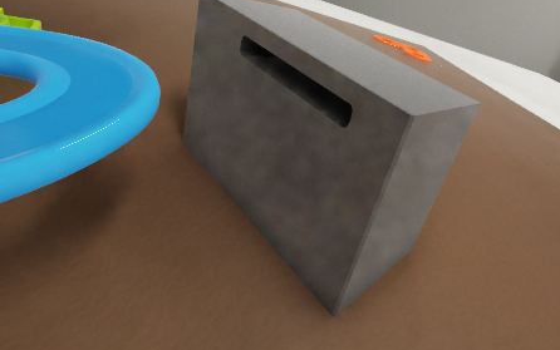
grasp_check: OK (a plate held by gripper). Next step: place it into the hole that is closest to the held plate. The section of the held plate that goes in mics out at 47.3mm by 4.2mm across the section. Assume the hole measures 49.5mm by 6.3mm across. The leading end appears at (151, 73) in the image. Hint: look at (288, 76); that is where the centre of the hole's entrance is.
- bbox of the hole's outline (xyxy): [239, 33, 354, 130]
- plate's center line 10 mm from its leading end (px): (76, 79)
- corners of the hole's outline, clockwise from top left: (242, 33), (354, 106), (347, 130), (239, 53)
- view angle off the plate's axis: 75°
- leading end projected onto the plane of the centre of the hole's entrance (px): (287, 74)
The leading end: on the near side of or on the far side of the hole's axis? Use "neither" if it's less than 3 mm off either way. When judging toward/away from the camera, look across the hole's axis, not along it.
neither
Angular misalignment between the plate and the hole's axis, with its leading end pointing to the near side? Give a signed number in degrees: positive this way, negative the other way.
2
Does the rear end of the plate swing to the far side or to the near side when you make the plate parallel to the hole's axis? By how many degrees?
2° to the near side
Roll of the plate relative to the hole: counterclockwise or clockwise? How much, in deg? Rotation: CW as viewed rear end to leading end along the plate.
1° counterclockwise
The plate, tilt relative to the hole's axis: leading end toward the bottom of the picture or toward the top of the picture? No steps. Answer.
up
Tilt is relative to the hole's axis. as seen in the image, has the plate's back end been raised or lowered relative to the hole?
it's been lowered.
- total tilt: 7°
